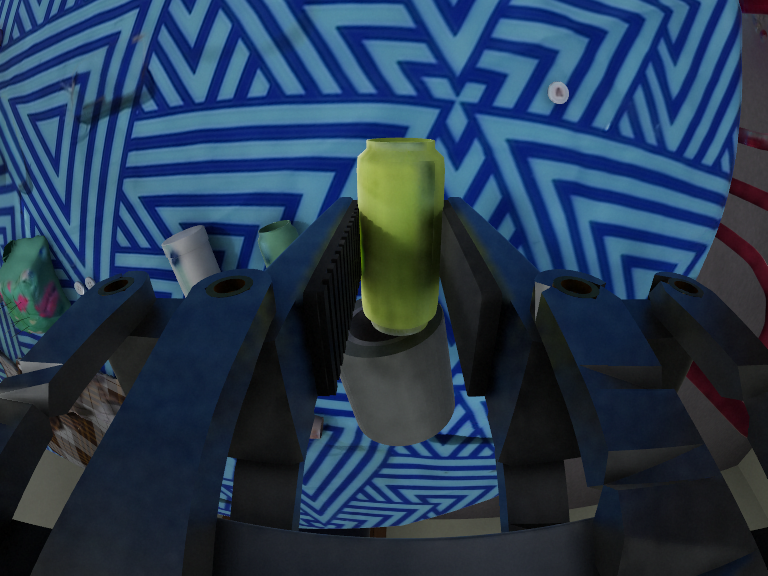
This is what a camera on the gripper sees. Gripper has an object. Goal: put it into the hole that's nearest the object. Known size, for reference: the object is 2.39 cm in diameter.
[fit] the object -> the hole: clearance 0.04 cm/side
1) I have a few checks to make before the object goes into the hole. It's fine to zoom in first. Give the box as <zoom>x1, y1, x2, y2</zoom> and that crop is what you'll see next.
<zoom>260, 80, 570, 390</zoom>
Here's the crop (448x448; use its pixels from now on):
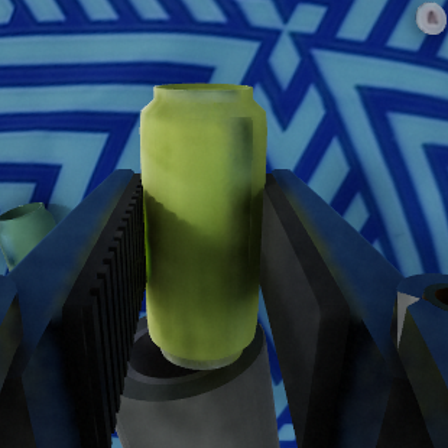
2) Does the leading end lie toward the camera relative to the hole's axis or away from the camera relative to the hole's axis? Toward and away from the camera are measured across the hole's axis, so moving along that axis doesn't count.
Toward
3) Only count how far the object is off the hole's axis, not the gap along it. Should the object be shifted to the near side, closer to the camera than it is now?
No
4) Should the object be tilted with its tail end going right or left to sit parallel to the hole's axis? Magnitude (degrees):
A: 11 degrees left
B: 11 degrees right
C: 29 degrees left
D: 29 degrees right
A
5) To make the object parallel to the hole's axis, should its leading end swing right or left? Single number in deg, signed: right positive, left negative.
11
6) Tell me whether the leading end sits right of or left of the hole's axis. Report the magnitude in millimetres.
Right, 5.2 mm
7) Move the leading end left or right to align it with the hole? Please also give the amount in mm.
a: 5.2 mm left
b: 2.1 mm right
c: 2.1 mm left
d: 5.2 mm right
a
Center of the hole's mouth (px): (178, 346)
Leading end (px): (201, 346)
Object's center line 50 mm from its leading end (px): (203, 118)
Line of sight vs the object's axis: 57 degrees
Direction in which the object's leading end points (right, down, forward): [0.01, 0.89, 0.47]
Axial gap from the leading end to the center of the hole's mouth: 2.7 mm
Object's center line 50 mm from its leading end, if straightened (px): (152, 123)
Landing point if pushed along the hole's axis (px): (203, 356)
